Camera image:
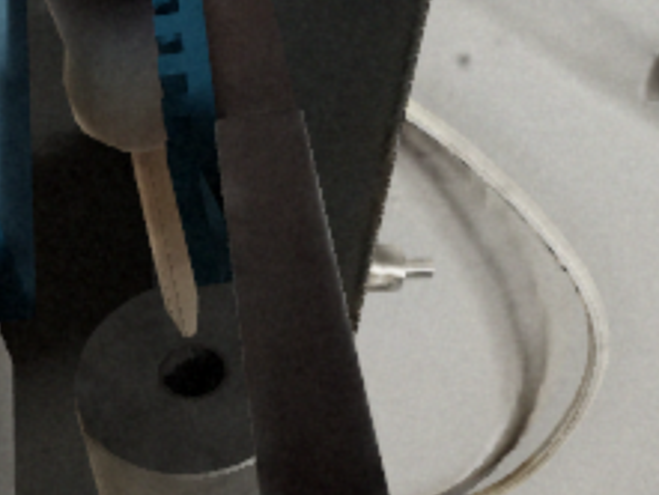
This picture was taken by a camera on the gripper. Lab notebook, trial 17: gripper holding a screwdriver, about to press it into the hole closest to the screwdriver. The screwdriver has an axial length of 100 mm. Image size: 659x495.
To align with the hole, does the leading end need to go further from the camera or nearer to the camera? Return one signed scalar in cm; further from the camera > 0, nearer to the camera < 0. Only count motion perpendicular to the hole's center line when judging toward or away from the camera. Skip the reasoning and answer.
-0.23
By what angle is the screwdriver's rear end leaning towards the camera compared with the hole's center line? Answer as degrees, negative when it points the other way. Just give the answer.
+1
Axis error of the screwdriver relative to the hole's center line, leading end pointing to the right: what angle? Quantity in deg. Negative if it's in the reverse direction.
+1
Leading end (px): (188, 332)
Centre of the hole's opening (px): (193, 371)
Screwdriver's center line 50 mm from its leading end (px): (121, 28)
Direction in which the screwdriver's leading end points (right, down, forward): [0.13, 0.71, 0.69]
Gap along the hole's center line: 0.47 cm
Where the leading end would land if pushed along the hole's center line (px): (193, 356)
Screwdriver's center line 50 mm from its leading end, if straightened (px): (128, 19)
